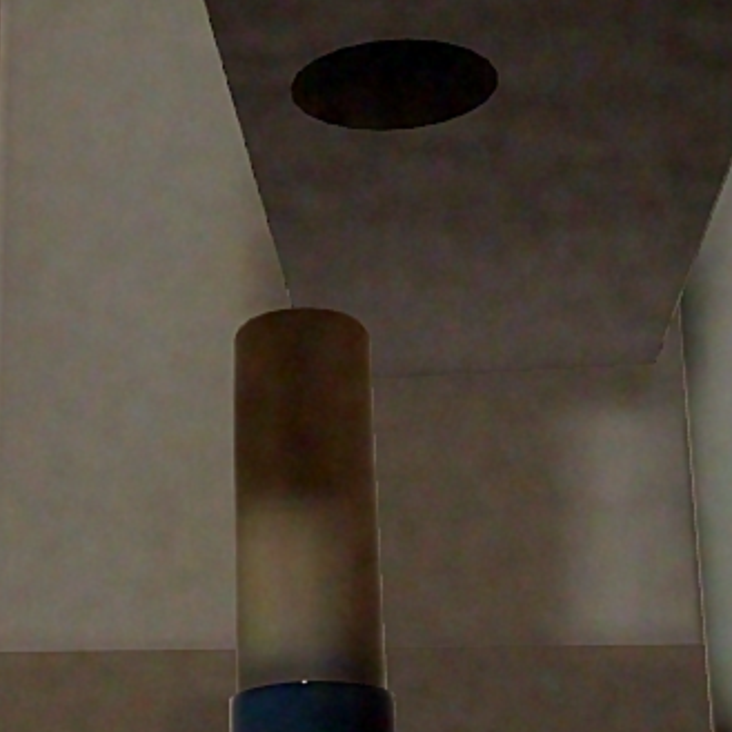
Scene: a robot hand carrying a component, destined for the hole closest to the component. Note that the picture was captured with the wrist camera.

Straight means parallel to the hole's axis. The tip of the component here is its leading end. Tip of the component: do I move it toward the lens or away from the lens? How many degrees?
Toward the lens, 5.2°
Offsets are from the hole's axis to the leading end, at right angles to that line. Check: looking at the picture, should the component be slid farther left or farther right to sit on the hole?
Farther right
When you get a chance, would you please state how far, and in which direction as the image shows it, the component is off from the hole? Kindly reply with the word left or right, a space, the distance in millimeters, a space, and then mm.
left 7 mm
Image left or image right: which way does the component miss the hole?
Image left
